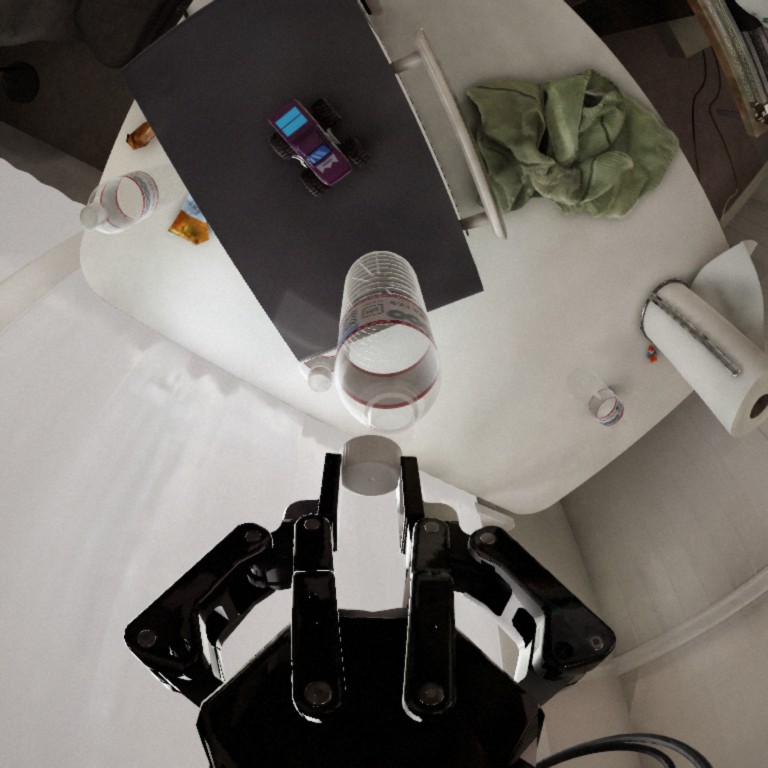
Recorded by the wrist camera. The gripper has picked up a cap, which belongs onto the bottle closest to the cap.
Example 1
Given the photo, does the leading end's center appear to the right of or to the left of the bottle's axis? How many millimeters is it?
10.7 mm left

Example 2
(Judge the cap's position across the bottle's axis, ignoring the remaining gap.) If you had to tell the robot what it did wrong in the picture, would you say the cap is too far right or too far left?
I'd say it's too far left.

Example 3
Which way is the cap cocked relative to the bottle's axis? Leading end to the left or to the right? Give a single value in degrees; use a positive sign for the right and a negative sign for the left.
1.0

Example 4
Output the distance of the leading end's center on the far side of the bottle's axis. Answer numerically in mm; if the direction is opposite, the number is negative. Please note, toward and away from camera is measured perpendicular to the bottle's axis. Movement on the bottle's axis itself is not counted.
-9.5

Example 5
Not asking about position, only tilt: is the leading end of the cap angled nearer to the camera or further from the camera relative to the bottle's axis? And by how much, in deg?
2.5 degrees nearer

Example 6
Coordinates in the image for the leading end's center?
[370, 456]

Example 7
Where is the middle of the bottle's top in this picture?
[391, 415]

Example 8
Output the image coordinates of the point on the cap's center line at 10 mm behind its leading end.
[370, 474]

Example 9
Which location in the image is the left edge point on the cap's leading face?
[339, 457]

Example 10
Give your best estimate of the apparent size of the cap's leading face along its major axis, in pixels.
63

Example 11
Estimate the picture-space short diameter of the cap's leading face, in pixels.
40

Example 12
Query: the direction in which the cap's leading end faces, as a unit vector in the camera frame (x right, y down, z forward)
[-0.02, -0.64, 0.77]

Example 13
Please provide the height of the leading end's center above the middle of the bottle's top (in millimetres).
36.7

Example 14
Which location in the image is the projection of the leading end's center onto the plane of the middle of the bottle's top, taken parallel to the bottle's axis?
[369, 402]
